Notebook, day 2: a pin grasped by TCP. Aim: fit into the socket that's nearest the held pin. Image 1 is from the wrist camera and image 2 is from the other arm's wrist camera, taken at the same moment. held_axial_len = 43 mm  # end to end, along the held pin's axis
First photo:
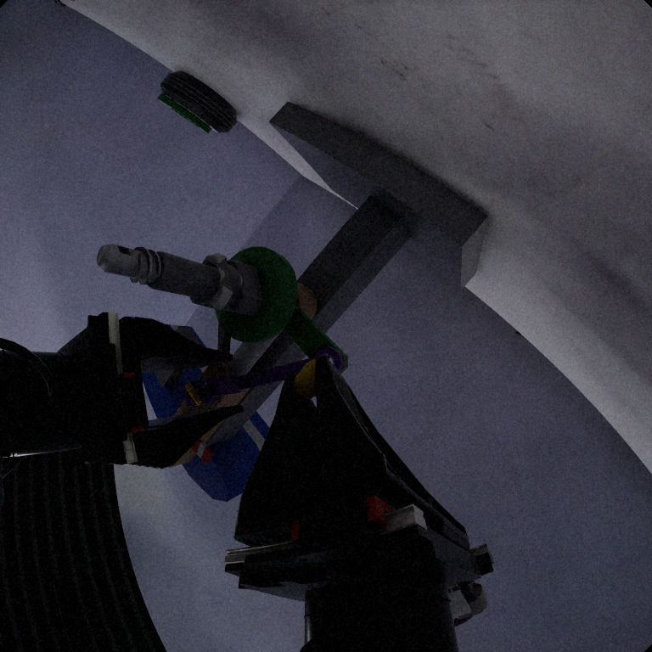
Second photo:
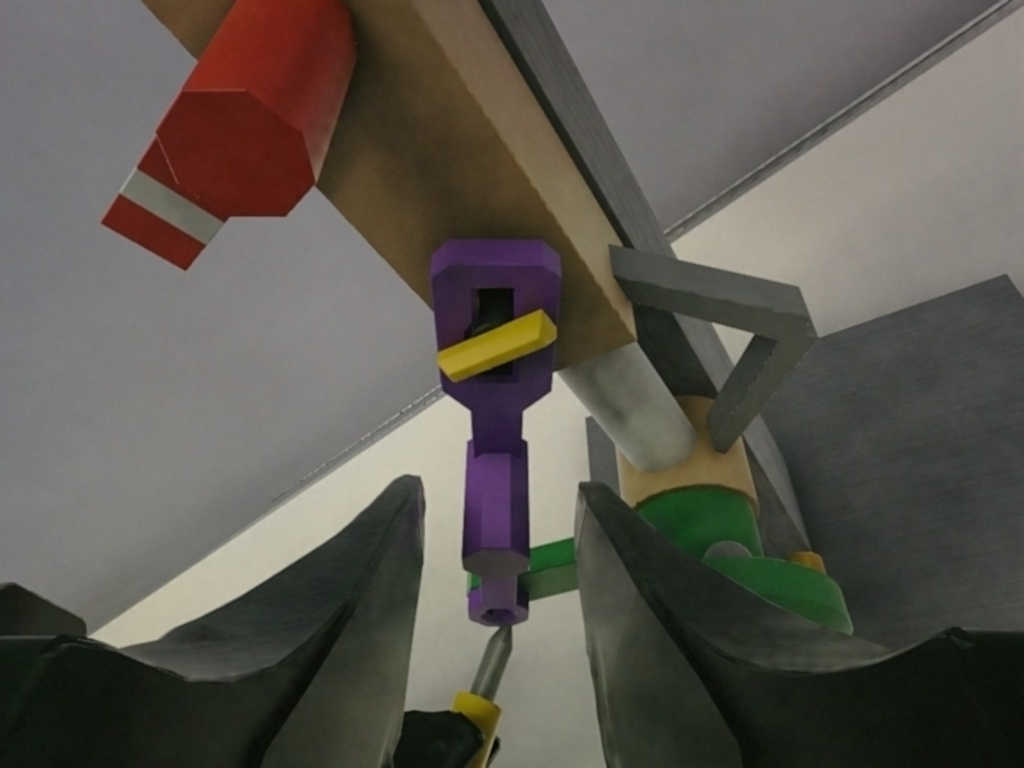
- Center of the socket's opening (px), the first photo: (326, 362)
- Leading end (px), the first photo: (325, 357)
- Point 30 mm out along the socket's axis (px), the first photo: (303, 363)
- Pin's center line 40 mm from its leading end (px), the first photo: (308, 383)
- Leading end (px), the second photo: (507, 624)
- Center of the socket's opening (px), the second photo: (498, 615)
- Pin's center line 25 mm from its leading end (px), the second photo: (476, 711)
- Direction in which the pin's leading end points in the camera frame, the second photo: [0.35, -0.78, 0.52]
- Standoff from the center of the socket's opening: 2.3 mm
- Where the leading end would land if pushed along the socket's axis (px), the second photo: (507, 617)
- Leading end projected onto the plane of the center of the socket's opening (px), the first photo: (326, 357)

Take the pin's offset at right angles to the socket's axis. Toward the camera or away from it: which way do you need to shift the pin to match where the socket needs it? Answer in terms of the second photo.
Toward

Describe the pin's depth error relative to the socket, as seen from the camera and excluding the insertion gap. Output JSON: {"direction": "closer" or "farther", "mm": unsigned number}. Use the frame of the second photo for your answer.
{"direction": "farther", "mm": 1.2}

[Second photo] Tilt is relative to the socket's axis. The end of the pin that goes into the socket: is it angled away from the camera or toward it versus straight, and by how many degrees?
Toward the camera, 7°

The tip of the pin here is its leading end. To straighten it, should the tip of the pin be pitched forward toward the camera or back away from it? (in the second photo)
The tip should be pitched back away from the camera.

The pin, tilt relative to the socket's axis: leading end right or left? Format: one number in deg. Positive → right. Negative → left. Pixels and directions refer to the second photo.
21

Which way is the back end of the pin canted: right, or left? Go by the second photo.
It's canted left.

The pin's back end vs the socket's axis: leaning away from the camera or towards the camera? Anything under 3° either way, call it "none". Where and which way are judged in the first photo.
Towards

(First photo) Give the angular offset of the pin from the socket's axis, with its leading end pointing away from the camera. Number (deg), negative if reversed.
11
